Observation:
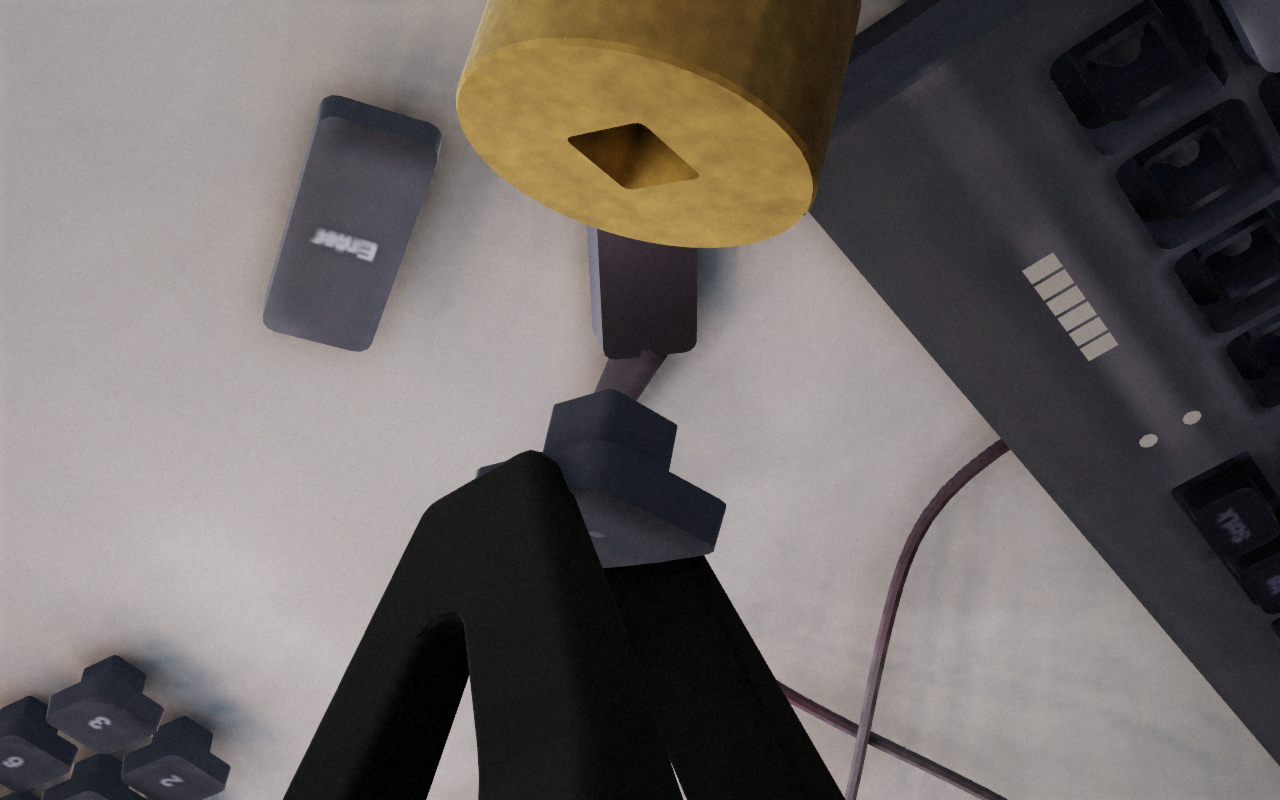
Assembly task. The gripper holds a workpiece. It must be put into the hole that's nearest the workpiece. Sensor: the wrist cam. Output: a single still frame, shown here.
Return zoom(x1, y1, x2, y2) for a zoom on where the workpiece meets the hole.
zoom(320, 60, 960, 700)
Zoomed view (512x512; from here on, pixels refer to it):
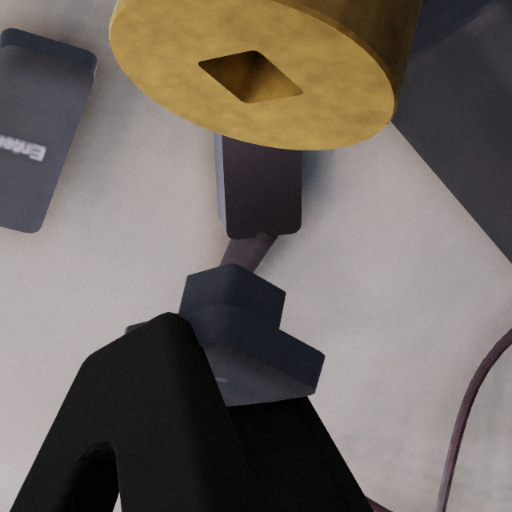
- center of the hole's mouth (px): [250, 78]
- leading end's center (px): [236, 285]
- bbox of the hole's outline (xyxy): [194, 49, 306, 104]
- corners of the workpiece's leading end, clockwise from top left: [183, 276], [234, 262], [289, 293], [238, 306]
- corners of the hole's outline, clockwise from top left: [194, 62], [256, 49], [306, 93], [245, 104]
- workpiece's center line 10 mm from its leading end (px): [218, 367]
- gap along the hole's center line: 24.0 mm
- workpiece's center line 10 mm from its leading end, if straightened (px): [213, 367]
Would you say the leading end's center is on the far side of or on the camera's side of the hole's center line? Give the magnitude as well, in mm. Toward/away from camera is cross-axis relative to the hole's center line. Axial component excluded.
far side, 3.2 mm
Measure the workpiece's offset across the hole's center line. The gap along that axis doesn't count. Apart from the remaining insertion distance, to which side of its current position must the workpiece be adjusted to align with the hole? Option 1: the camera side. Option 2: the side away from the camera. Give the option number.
1
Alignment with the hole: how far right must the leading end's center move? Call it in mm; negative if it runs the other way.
-4.9
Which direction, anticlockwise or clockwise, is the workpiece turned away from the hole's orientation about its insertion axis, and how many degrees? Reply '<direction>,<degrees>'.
anticlockwise,8
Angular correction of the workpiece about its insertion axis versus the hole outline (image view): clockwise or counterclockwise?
clockwise
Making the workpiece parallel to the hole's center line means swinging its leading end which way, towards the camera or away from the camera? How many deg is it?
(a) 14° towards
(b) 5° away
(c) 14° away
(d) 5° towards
d
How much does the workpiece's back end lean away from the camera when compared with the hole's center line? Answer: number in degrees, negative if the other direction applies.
-5
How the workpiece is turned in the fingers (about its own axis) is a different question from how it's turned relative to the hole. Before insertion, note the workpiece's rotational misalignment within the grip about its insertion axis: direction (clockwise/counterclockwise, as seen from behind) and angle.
Counterclockwise, 2°
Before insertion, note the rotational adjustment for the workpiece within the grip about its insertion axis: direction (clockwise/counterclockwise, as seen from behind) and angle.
Clockwise, 2°
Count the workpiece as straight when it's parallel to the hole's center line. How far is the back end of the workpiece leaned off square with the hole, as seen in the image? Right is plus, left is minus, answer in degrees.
3°
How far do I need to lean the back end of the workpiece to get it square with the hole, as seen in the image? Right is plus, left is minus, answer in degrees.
-3°
